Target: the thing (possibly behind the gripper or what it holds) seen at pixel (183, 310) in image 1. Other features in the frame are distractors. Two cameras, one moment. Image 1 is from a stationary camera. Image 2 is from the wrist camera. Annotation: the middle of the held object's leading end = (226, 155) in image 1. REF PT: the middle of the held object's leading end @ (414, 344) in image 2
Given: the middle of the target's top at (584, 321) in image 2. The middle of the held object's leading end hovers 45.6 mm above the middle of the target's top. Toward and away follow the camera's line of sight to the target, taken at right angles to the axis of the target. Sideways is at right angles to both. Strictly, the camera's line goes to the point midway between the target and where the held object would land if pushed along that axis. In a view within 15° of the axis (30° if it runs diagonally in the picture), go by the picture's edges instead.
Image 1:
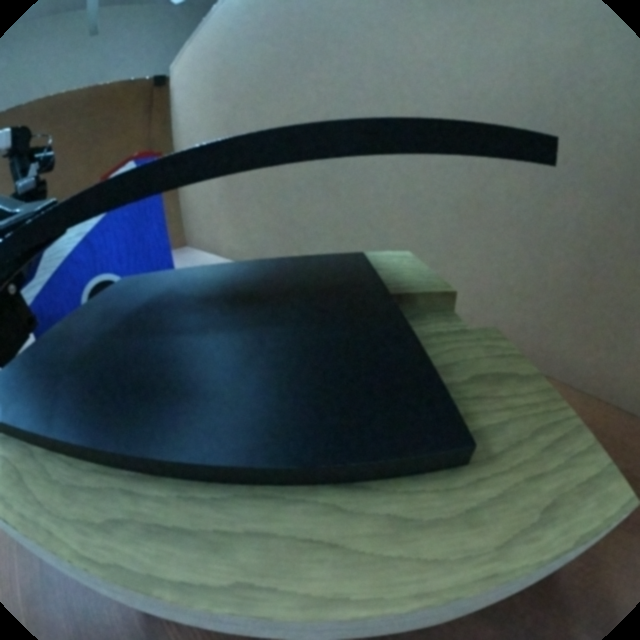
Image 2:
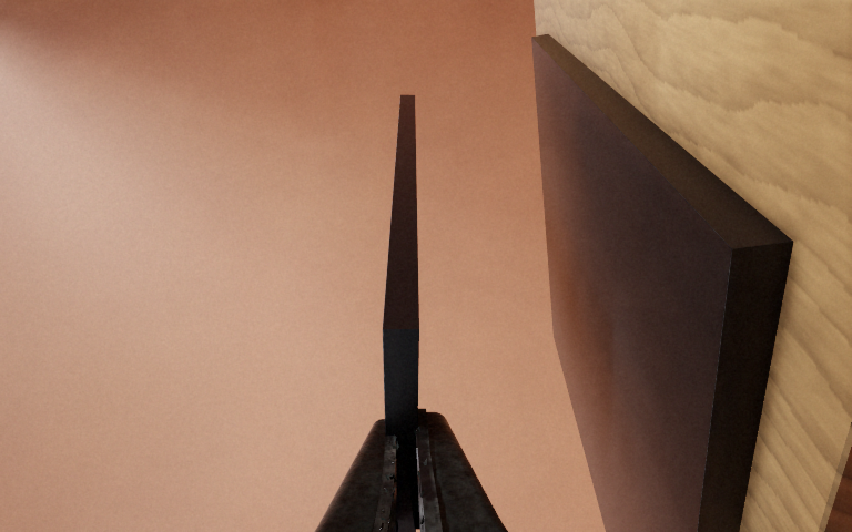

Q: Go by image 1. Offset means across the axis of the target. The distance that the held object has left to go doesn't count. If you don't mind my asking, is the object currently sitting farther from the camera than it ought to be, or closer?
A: farther
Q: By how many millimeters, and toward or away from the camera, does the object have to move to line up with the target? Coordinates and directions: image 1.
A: 7 mm toward the camera.
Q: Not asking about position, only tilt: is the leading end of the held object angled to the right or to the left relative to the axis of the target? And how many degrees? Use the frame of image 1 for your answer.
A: right, 7.5 degrees
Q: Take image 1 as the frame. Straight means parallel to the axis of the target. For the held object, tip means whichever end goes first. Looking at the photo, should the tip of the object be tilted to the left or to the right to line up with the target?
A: To the left.
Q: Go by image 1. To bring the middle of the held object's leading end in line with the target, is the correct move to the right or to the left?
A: left
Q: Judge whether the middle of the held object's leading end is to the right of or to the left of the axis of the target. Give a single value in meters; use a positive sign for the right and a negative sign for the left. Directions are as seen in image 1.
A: 0.022
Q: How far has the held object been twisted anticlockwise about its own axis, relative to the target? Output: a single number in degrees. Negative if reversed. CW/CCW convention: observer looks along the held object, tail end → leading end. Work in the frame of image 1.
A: -0.9
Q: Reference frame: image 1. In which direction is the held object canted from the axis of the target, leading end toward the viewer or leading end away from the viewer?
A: away
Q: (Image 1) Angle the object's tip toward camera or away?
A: toward
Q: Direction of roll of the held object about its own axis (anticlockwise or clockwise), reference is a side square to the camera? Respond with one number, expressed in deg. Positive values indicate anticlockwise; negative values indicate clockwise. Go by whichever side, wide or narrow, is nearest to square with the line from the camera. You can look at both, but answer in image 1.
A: -16.5
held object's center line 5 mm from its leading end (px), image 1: (223, 140)
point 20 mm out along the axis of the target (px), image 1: (169, 249)
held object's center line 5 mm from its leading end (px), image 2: (397, 344)
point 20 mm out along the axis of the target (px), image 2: (501, 331)
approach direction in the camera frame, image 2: [0.98, -0.13, -0.12]
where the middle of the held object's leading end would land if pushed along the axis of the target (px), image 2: (572, 326)
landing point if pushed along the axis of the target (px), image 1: (244, 289)
